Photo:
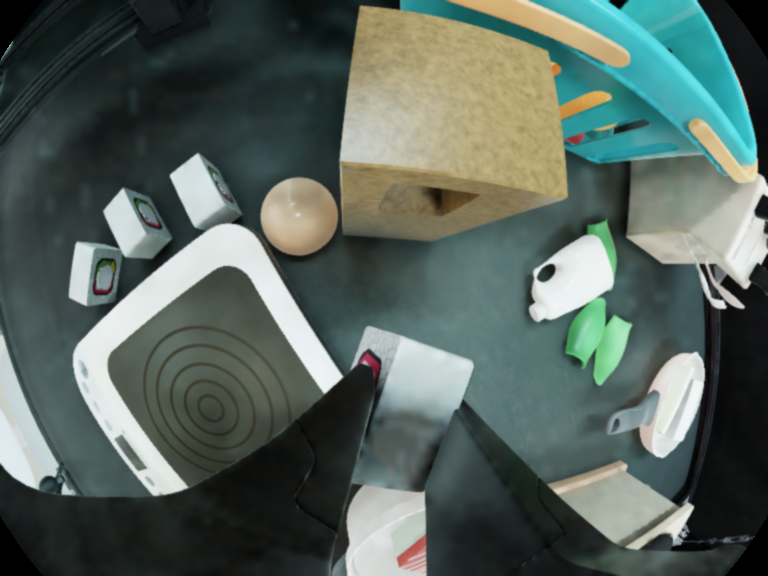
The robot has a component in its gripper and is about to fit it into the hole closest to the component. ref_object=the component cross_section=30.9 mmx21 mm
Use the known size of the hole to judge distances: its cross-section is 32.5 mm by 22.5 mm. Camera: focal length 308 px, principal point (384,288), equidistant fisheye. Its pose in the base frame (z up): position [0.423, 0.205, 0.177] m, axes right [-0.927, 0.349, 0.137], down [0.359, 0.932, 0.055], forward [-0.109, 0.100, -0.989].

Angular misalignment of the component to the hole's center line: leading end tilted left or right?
right
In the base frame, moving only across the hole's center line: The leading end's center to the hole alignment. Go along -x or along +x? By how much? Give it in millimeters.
1 mm -x
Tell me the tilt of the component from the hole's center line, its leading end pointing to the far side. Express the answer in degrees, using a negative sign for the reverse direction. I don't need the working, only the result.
13
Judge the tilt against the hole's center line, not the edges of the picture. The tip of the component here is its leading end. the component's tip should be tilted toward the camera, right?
yes
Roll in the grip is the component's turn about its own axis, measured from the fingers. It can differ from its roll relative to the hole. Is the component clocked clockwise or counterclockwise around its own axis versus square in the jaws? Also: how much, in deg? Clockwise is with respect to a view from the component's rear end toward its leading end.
10° clockwise
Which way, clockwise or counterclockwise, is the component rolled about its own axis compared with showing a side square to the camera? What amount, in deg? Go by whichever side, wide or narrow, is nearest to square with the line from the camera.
24° clockwise
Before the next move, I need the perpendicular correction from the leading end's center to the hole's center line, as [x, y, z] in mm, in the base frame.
[-1.0, 0.4, -5.3]
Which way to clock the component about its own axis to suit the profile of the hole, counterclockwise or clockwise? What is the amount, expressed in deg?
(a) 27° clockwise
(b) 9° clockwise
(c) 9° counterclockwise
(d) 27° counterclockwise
c
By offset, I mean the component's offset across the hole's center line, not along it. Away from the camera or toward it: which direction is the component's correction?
Away from the camera.
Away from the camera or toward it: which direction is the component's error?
Toward the camera.
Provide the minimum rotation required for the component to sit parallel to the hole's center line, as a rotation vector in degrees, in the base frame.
[-8, 4, 18]
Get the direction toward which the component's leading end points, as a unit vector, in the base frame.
[-0.66, -0.73, -0.15]
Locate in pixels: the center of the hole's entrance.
(422,202)
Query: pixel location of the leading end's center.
(415,341)
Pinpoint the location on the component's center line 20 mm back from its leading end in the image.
(389,411)
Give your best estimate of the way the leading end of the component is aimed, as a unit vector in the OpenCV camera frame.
[0.34, -0.93, 0.14]
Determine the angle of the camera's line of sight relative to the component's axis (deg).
89
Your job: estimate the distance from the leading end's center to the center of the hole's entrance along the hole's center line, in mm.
38
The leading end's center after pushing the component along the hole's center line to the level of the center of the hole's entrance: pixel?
(423,198)
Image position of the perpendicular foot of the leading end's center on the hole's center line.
(414,337)
